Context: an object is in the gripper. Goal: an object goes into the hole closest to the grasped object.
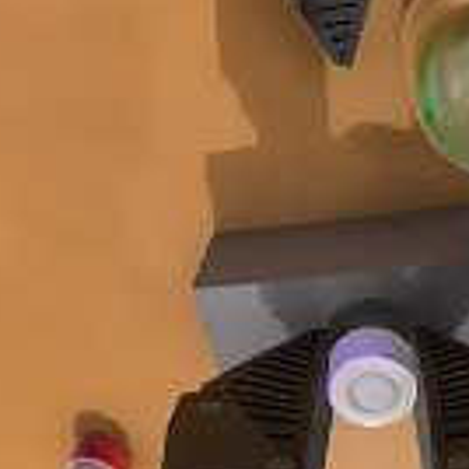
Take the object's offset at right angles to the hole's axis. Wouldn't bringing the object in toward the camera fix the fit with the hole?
Yes

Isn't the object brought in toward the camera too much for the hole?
No

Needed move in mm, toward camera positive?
6 mm

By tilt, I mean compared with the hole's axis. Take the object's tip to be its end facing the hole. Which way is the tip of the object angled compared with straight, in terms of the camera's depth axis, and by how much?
Away from the camera, 8°
